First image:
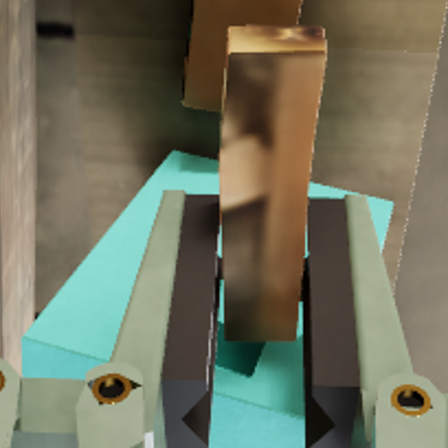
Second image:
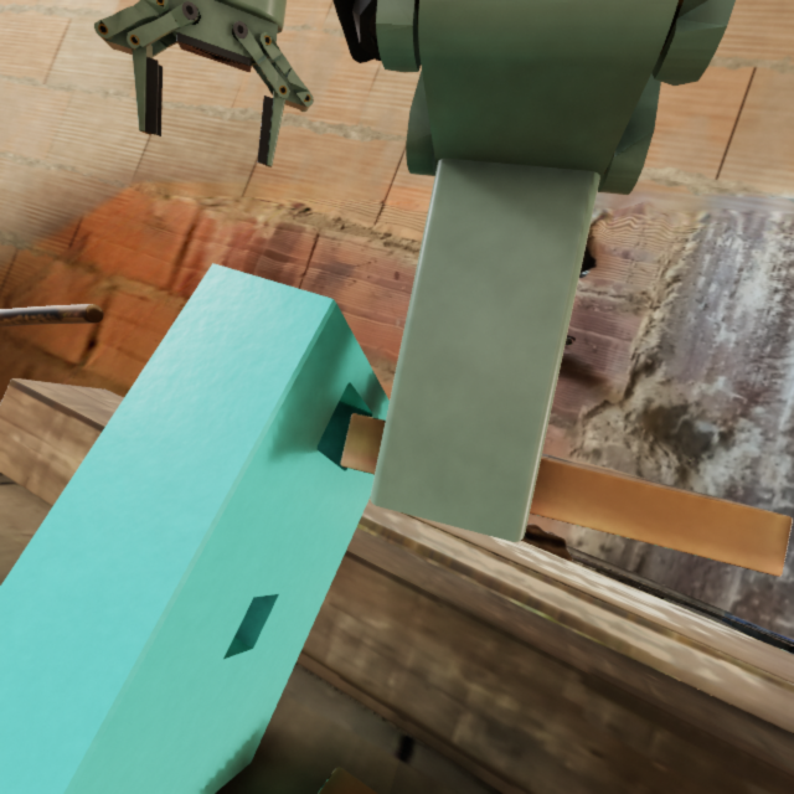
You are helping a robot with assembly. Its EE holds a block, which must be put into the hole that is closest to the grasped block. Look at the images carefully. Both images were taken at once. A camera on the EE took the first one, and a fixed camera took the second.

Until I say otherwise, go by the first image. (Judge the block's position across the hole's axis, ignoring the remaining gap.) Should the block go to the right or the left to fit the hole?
It should go to the left.
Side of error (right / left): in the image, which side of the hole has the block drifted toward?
Right
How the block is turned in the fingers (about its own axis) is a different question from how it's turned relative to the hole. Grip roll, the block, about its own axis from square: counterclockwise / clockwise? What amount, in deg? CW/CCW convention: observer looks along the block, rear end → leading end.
0.7° counterclockwise
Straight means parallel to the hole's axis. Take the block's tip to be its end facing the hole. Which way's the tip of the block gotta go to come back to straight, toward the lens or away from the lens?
Toward
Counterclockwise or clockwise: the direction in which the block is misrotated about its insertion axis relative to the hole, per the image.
counterclockwise
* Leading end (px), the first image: [259, 327]
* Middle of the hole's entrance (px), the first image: [214, 343]
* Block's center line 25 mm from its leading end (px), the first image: [263, 244]
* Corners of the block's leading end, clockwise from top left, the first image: [225, 309], [295, 311], [296, 345], [223, 343]
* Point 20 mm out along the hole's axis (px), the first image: [223, 272]
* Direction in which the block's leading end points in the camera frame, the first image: [0.00, 0.75, 0.67]
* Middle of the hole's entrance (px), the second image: [347, 430]
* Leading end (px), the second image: [353, 438]
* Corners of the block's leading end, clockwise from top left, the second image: [346, 411], [368, 416], [358, 461], [334, 466]
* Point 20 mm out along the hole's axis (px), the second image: [427, 462]
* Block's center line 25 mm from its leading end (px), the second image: [475, 468]
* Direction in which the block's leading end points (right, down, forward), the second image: [-0.96, -0.21, 0.20]
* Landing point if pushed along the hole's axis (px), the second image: [328, 429]
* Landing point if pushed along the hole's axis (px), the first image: [256, 346]
